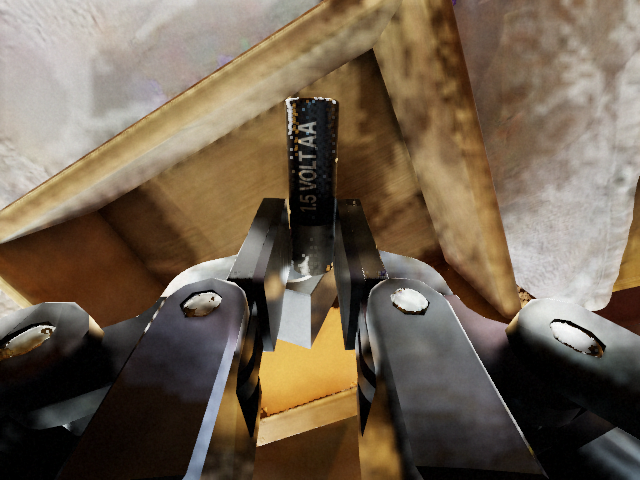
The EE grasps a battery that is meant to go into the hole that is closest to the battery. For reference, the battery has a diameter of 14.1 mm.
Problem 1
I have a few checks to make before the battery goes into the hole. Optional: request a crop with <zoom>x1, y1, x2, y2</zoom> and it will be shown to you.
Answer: <zoom>190, 100, 430, 340</zoom>
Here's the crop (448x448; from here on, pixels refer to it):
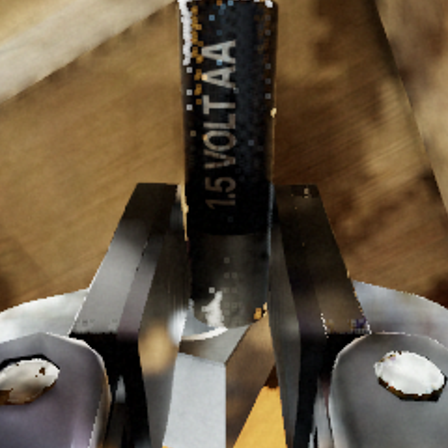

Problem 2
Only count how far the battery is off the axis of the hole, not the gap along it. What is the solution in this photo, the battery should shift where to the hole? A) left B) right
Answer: A

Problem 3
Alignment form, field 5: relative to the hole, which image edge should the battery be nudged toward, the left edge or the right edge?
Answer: Left edge

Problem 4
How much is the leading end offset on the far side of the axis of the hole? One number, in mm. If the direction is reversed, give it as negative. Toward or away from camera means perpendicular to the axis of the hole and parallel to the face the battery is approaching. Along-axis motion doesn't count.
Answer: -5

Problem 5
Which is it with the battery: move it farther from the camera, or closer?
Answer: Move it farther from the camera, 5 mm.

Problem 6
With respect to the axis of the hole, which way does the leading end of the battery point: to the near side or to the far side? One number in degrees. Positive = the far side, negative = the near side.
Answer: -1

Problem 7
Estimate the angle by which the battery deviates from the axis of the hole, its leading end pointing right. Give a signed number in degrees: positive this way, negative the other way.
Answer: 0

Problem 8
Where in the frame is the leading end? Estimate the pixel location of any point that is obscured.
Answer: [229, 314]

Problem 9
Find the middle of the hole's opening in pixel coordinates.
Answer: [190, 313]

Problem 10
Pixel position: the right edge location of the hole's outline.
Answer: [229, 312]

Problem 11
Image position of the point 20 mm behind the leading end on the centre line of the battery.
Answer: [228, 210]

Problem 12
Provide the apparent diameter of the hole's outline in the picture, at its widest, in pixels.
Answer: 77

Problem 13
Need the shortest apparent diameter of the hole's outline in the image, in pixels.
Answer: 41

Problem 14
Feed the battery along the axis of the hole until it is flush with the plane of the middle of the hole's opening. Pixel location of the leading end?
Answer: [229, 325]
